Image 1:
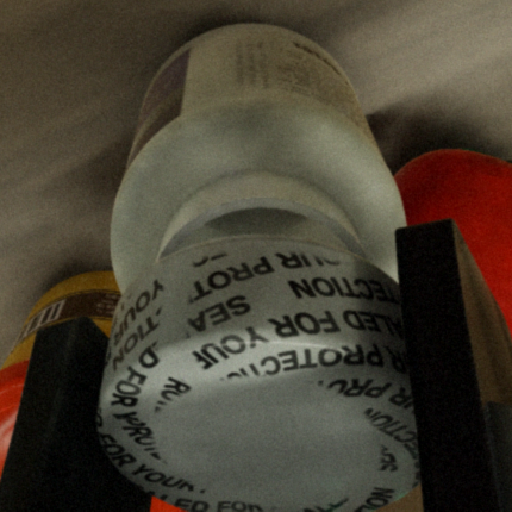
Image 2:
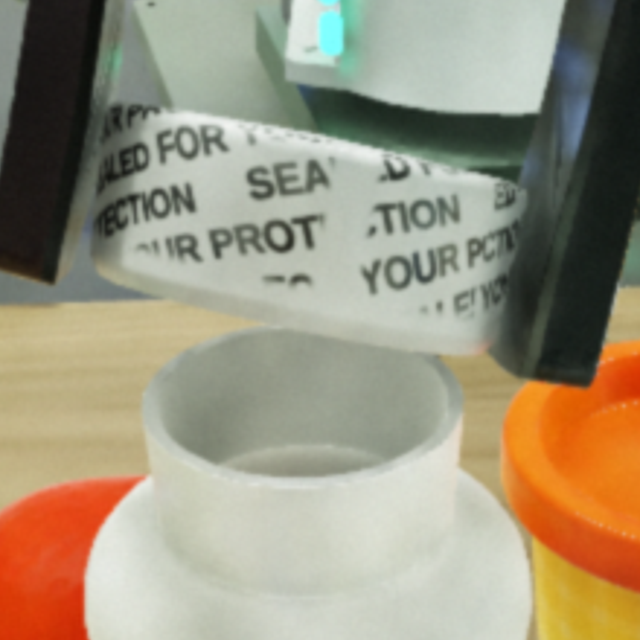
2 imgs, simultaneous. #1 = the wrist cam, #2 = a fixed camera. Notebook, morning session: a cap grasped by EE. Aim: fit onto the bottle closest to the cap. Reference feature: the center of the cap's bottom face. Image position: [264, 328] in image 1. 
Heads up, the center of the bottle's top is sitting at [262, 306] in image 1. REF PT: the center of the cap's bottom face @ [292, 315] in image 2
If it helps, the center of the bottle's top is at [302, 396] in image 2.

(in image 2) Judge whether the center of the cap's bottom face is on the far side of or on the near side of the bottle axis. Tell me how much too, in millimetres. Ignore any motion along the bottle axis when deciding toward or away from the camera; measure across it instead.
Near side, 1.8 mm
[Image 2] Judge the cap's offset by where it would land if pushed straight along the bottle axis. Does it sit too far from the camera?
No.
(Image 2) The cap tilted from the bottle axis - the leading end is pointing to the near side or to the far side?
Near side
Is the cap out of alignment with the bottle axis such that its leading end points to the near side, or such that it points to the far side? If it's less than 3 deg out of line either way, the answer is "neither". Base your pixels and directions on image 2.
Near side
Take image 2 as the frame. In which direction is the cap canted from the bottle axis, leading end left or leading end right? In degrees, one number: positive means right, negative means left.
-12
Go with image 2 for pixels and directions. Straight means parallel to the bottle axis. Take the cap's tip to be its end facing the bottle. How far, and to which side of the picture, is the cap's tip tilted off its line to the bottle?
12° to the left
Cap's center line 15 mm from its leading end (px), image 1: [264, 434]
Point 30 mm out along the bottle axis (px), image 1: [270, 431]
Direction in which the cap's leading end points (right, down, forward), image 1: [0.05, -0.63, 0.77]
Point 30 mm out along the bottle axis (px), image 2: [295, 109]
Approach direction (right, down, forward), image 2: [0.02, 0.89, 0.46]
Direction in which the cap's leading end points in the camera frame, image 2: [-0.19, 0.98, 0.07]
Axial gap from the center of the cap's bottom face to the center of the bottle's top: 10.0 mm
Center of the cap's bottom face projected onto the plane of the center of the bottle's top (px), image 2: [294, 406]
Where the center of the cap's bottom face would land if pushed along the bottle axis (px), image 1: [262, 293]
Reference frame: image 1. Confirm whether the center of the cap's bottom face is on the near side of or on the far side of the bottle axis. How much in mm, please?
Near side, 2.0 mm
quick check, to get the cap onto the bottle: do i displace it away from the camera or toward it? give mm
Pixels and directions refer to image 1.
away from the camera, 2.0 mm
